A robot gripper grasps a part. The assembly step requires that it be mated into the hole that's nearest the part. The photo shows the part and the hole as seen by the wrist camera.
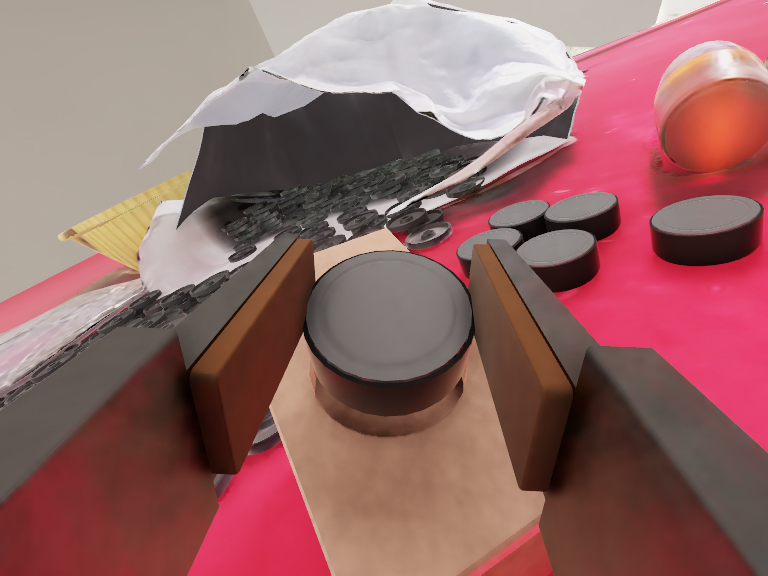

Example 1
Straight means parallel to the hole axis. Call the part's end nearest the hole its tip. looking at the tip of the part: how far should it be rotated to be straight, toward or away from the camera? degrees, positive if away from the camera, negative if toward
-4°

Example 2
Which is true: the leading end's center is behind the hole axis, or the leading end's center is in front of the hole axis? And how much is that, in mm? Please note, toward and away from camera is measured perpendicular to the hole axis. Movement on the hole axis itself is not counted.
0.4 mm in front

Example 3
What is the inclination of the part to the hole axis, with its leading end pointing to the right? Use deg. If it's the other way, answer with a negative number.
-1

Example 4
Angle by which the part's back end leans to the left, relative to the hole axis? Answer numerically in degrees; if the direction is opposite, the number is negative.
-1
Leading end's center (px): [389, 346]
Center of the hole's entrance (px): [387, 361]
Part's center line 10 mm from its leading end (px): [388, 319]
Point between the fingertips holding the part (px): [391, 273]
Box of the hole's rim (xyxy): [309, 305, 467, 436]
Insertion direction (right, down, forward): [0.03, 0.72, 0.69]
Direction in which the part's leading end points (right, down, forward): [0.01, 0.67, 0.74]
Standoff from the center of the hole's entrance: 6.4 mm
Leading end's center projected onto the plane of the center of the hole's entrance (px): [389, 362]
